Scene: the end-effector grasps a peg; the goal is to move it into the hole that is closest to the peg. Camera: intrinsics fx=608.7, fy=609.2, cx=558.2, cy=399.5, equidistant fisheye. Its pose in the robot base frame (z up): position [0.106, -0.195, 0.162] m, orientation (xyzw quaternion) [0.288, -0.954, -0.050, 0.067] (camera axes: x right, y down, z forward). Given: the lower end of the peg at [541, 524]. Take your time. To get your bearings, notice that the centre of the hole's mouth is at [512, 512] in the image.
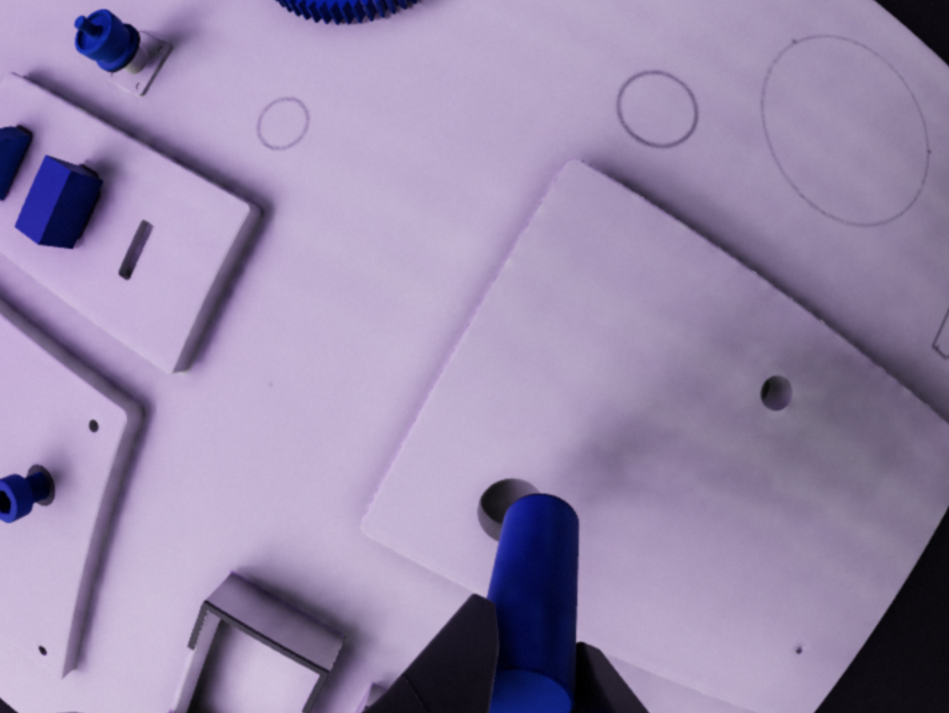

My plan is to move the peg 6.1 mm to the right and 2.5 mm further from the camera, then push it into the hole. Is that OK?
Not yet. That move goes the wrong way. Tilt the peg's back end 10° to the right and 13° nearer to the camera, pivoting on its leading end. Shift the peg 6.1 mm to the left and 2.5 mm further from the camera. Then push it straight in.
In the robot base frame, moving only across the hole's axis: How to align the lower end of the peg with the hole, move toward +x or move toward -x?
+x
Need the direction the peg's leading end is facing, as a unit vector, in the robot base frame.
[0.02, -0.28, -0.96]
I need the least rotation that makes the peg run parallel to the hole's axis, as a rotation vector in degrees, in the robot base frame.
[16, 1, 0]
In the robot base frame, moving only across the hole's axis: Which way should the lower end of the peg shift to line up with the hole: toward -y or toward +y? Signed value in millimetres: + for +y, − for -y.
5.8
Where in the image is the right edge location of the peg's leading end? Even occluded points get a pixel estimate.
[579, 522]
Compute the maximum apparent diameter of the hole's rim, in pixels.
69
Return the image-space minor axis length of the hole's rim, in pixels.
65
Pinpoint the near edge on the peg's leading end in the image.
[535, 492]
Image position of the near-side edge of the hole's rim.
[507, 478]
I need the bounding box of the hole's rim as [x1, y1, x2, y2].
[478, 479, 547, 543]
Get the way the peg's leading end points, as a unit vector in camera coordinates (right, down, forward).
[0.04, -0.37, 0.93]
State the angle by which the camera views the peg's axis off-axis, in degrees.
34
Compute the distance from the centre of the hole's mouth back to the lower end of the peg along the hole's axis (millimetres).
18.6
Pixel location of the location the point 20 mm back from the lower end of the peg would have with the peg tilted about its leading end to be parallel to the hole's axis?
[549, 560]
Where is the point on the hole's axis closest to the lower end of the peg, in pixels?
[515, 539]
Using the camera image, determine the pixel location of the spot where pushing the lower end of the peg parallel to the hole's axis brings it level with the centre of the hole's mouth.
[535, 498]
